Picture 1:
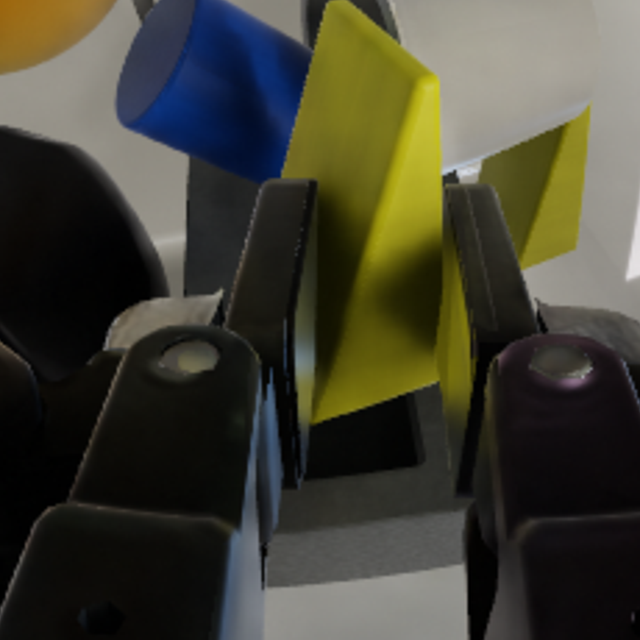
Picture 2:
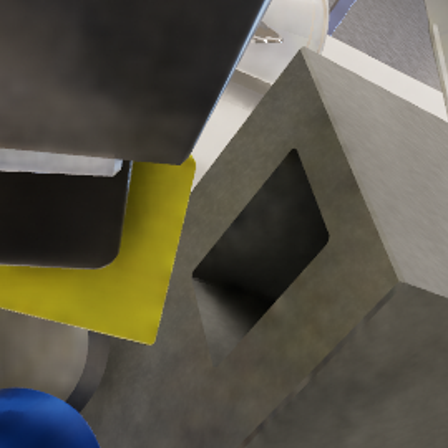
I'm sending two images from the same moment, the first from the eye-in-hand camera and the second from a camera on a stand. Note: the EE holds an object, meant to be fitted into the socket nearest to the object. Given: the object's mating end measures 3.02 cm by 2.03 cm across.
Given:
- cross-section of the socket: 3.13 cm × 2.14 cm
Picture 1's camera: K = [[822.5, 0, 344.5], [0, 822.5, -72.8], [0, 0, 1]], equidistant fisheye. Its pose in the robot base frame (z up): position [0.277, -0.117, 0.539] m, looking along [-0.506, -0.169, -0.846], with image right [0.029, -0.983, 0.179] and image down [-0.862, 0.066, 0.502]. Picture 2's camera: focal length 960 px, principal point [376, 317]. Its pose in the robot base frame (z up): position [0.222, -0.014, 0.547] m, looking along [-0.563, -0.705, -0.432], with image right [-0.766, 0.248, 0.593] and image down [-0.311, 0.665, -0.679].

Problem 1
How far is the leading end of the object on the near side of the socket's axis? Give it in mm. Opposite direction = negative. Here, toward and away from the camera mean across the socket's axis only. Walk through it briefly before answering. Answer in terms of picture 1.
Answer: Picture 1: leading end at [339, 338], socket at [344, 388]
Picture 2: leading end at [162, 226], socket at [254, 258]
Let g be the gap along the axis, d the offset away from picture 1's camera, and s the offset to the right in picture 1
s ≈ 0.7 mm
In picture 1 it looks 7.5 mm out along the axis: 0.45 g + 0.89 d = 7.5
In picture 2 it looks 14.2 mm out along the axis: 0.85 g + 0.29 d + 0.44 s = 14.2
Solving: g = 16.3 mm, d = 0.2 mm
=> -0.2
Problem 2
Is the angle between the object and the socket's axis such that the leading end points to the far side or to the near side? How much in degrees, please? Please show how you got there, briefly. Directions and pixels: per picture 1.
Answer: If it were straight, the object would be seen about 30° from end-on
It's seen about 46° from end-on
Its tail end leans 46 - 30 = 16° to the far side, so its leading end points to the near side
=> near side, 16°
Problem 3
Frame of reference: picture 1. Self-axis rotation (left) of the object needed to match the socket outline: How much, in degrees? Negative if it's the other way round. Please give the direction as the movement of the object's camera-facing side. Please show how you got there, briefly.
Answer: Across its leading end, its midline runs from [275, 357] to [401, 318]
Matched to the socket, that would run from [272, 345] to [406, 329]
So it's rolled about 16° right
=> +16
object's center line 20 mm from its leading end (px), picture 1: [325, 232]
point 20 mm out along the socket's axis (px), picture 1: [333, 328]
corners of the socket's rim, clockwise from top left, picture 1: [273, 317], [396, 301], [427, 464], [285, 482]
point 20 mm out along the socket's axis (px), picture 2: [141, 221]
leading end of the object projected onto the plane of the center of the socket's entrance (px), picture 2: [252, 256]
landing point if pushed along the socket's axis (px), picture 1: [348, 386]
